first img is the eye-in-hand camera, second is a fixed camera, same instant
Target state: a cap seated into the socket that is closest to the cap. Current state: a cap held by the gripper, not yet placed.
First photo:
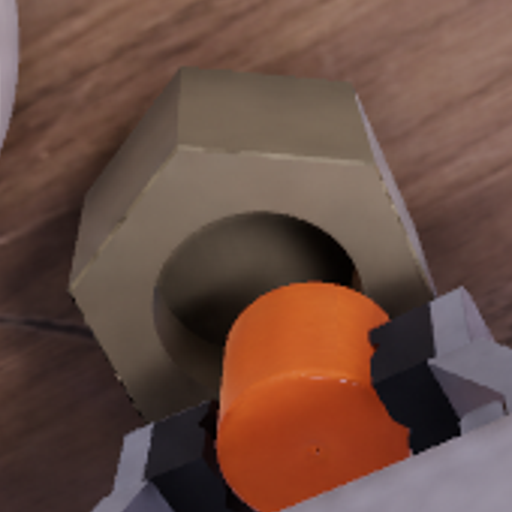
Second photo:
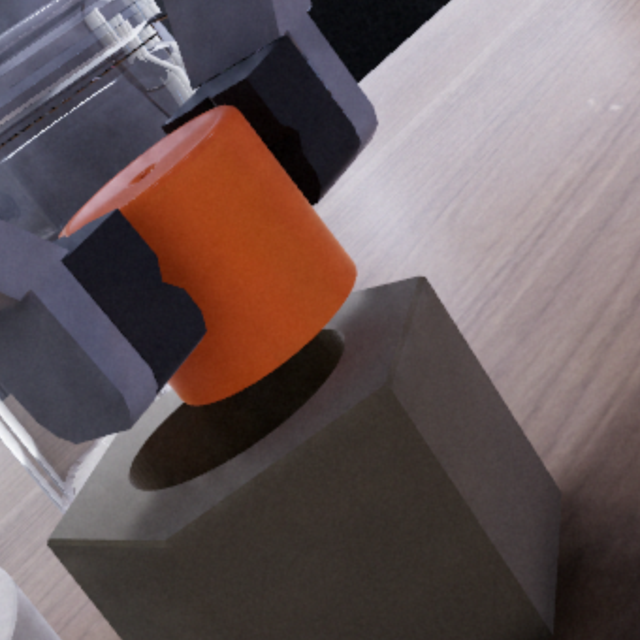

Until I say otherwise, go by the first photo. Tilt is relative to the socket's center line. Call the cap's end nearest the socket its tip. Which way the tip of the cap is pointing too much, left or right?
It points too much to the right.

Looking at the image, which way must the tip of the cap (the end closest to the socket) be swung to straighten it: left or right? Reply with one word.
left

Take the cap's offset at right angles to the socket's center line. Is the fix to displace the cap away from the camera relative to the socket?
No

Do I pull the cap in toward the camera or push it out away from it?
Pull it in toward the camera, 6 mm.

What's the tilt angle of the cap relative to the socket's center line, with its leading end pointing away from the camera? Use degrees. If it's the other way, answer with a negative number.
-1

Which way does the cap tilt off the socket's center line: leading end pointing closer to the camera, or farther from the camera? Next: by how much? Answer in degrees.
closer, 1°
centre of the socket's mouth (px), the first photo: (258, 308)
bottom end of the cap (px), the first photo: (313, 359)
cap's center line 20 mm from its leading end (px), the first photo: (313, 436)
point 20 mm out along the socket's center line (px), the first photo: (264, 376)
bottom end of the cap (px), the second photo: (267, 330)
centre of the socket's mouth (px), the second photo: (234, 406)
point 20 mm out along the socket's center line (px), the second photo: (144, 277)
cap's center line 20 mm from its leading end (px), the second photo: (164, 202)
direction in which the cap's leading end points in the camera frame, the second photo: [0.60, 0.74, 0.30]
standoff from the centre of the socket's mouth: 7 mm
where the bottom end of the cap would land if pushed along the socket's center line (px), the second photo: (297, 374)
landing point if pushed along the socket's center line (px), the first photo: (310, 336)
